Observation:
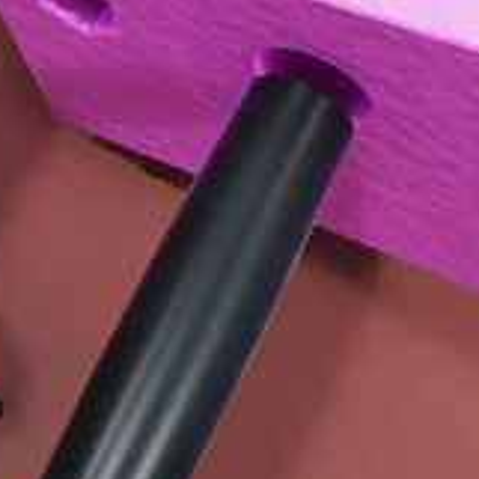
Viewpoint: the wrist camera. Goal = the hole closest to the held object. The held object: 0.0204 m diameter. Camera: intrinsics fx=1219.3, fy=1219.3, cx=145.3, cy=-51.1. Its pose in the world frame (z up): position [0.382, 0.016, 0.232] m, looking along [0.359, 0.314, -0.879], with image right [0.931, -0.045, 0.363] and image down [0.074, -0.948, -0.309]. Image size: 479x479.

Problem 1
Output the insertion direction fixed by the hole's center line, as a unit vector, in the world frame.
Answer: [0.55, 0.83, 0.00]

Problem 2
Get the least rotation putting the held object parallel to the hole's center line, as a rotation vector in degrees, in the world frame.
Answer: [-1, 0, -1]

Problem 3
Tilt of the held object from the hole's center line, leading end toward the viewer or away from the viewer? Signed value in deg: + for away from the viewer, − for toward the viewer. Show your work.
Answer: If it were straight, the held object would be seen about 65° from end-on
It's seen about 66° from end-on
Its tail end leans 66 - 65 = 1° away from the viewer, so its leading end points toward the viewer
Answer: -1

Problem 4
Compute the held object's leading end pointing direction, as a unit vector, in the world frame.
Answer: [0.54, 0.84, 0.01]

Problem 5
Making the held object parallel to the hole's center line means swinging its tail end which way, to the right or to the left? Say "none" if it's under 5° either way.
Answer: none

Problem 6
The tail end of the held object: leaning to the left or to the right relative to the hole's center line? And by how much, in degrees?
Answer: 1° right

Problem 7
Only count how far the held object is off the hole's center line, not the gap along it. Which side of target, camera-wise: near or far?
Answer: Far.

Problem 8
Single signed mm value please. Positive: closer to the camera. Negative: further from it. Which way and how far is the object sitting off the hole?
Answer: -1.9

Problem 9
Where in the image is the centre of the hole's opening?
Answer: [312, 88]

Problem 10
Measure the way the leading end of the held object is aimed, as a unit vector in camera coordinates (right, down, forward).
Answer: [0.47, -0.76, 0.45]

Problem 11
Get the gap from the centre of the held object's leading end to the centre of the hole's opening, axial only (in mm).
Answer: 3.1

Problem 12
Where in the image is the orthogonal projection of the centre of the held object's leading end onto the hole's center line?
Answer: [305, 103]

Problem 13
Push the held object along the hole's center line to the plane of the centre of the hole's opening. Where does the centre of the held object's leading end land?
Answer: [309, 91]
